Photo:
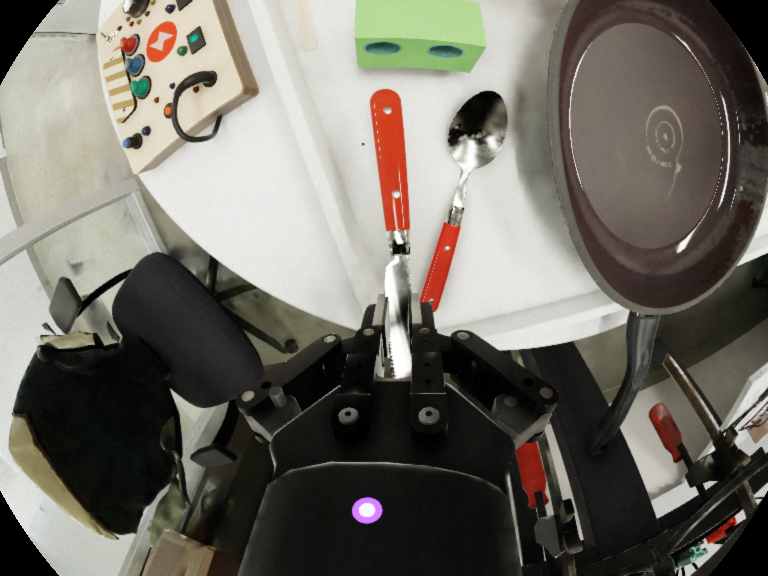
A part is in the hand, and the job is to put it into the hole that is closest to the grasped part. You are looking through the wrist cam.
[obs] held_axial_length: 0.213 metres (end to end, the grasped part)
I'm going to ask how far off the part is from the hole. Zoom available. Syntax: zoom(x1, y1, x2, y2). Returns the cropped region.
zoom(280, 0, 500, 220)
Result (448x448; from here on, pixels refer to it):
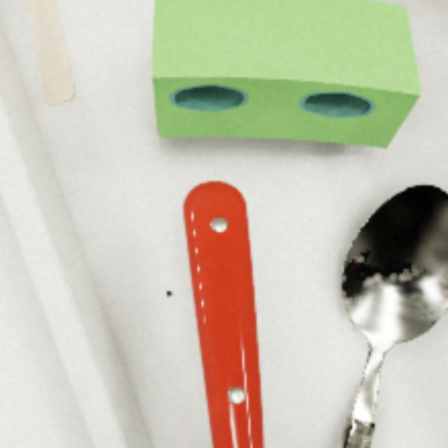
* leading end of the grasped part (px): (211, 182)
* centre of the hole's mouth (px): (209, 98)
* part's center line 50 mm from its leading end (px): (228, 338)
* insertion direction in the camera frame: [-0.01, -0.98, -0.19]
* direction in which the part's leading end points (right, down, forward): [-0.09, -0.97, -0.21]
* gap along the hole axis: 23.6 mm
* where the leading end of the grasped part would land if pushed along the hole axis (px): (210, 119)
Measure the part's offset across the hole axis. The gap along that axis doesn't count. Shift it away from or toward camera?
Toward
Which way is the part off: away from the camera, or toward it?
away
